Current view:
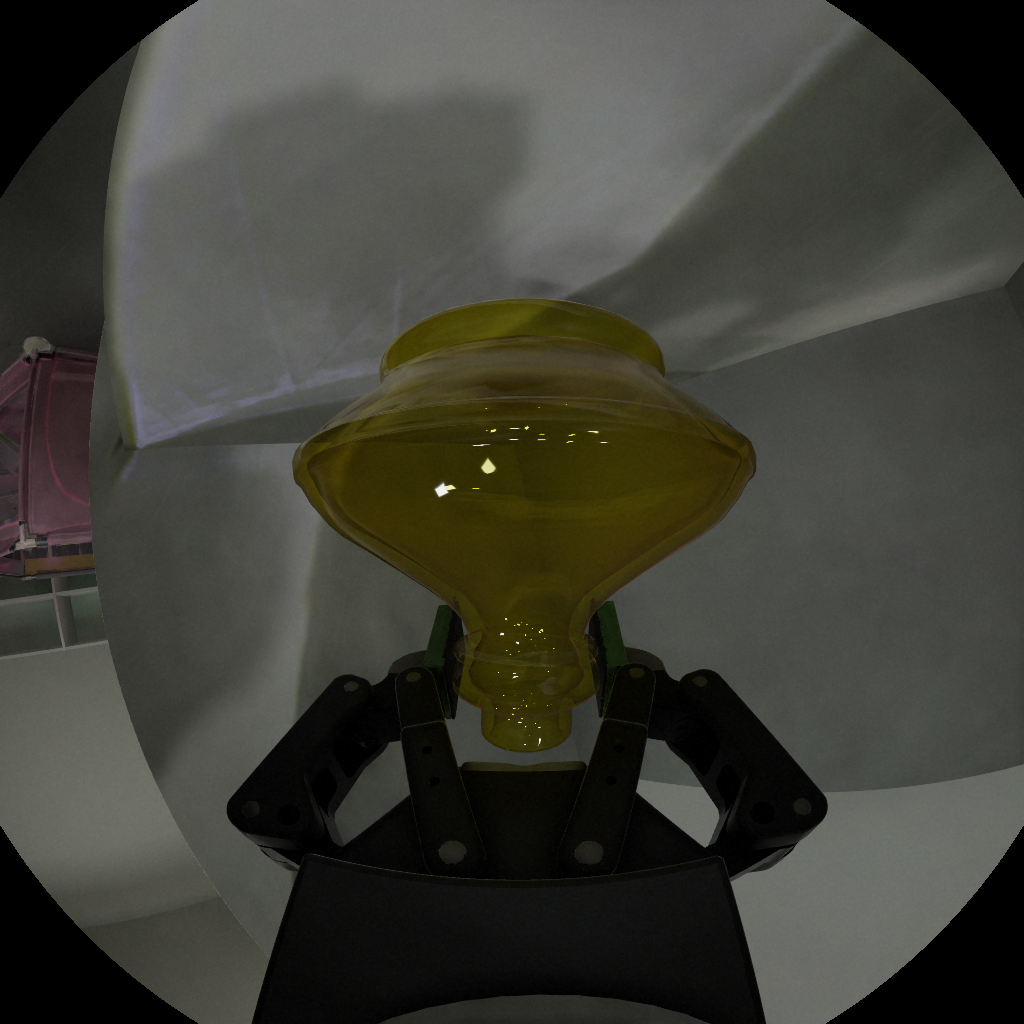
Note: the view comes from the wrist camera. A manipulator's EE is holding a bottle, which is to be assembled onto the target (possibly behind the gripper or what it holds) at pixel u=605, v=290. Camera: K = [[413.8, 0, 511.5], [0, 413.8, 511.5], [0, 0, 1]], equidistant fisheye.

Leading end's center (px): (522, 366)
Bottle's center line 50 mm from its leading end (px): (525, 508)
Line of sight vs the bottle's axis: 68°
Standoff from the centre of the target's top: 17.2 mm
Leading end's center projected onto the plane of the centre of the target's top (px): (512, 326)
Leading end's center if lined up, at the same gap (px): (620, 332)
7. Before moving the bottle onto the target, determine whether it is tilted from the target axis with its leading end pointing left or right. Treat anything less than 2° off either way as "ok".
Right
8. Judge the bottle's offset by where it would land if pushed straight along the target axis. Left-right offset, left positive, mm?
35.7 mm
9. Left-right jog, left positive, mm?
-35.7 mm
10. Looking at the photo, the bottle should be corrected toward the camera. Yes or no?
Yes
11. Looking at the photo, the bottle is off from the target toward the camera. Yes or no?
No
